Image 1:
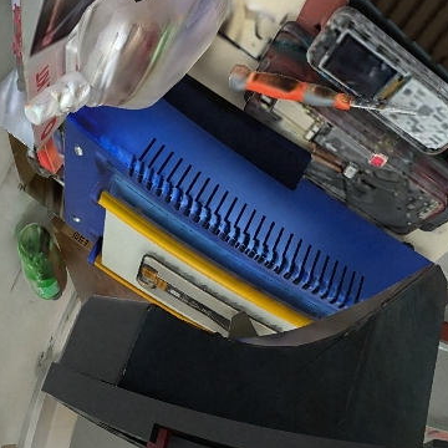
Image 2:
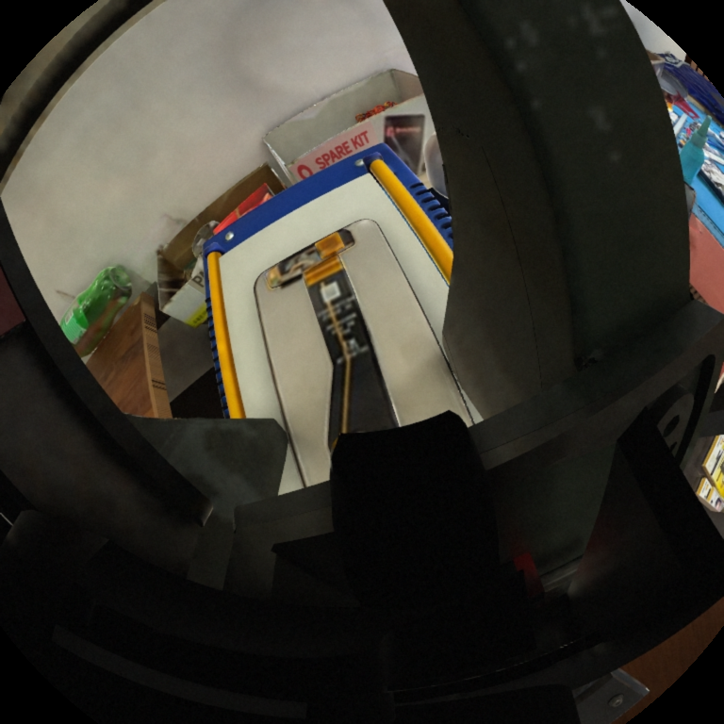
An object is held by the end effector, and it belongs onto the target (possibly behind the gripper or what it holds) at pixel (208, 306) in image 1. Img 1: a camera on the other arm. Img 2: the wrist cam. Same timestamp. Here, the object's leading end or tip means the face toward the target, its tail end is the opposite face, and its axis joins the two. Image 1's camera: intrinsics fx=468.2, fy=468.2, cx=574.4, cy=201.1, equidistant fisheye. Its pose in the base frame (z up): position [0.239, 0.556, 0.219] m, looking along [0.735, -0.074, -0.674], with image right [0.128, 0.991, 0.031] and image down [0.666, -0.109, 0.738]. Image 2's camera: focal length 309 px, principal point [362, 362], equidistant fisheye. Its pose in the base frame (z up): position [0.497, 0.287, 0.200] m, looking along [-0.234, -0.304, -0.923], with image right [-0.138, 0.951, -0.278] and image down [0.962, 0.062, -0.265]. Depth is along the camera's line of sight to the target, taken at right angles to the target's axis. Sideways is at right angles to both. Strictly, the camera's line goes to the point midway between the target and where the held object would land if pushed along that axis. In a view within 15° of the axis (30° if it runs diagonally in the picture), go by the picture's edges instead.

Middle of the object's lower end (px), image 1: [223, 318]
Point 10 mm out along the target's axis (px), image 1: [204, 317]
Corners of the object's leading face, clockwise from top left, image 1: [145, 250], [323, 353], [289, 366], [134, 279]
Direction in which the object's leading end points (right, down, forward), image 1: [-0.02, -0.74, 0.67]
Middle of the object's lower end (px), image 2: [358, 388]
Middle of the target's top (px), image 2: [345, 360]
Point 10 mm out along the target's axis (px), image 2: [336, 353]
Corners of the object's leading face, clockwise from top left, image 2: [252, 278], [373, 215], [519, 545], [341, 596]
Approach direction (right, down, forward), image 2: [0.28, 0.26, 0.92]
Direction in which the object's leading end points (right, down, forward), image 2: [0.29, 0.26, 0.92]
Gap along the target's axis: 3.0 mm
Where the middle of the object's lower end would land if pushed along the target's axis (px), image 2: [360, 390]
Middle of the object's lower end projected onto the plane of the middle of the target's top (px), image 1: [224, 314]

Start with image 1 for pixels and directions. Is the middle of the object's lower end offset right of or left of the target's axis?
Right

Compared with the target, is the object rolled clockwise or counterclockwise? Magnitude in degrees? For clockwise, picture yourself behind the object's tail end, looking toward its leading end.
1° clockwise

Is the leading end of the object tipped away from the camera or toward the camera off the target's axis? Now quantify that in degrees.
1° toward

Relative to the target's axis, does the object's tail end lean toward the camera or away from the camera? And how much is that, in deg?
1° away

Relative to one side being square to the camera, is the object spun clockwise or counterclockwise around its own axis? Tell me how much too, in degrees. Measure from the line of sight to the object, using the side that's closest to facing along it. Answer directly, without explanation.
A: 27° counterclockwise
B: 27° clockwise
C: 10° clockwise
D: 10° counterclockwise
C
